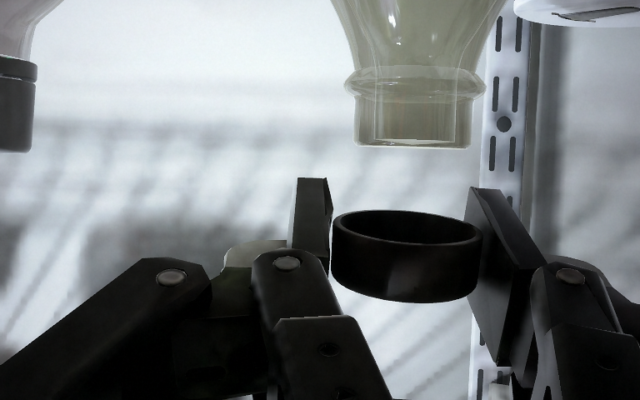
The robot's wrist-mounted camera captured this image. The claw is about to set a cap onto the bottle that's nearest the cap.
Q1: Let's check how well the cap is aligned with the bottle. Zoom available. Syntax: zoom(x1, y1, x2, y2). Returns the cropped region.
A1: zoom(230, 30, 490, 290)
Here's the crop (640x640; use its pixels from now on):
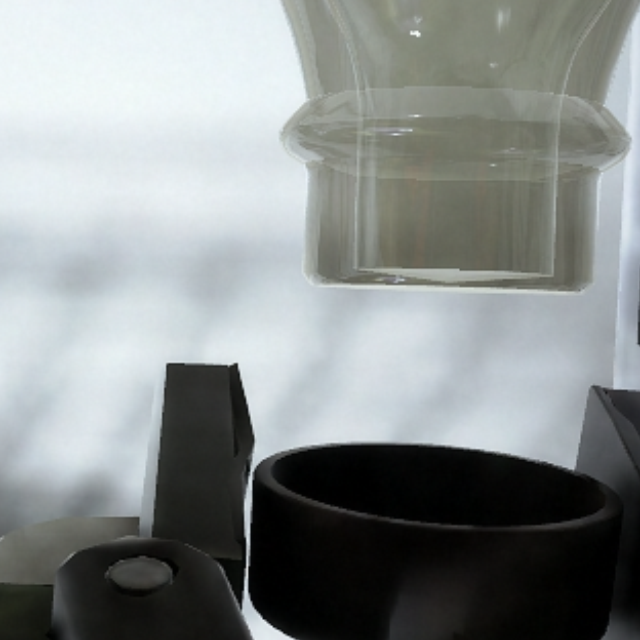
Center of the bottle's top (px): [446, 290]
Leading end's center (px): [436, 481]
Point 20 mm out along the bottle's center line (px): [435, 526]
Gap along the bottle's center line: 16 mm
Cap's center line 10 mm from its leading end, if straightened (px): [431, 602]
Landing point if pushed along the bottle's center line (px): [445, 288]
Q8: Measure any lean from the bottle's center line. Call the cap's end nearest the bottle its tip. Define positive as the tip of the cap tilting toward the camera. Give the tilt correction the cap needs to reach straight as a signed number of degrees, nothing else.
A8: -8
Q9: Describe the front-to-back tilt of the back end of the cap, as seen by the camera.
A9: Leaning away from the camera
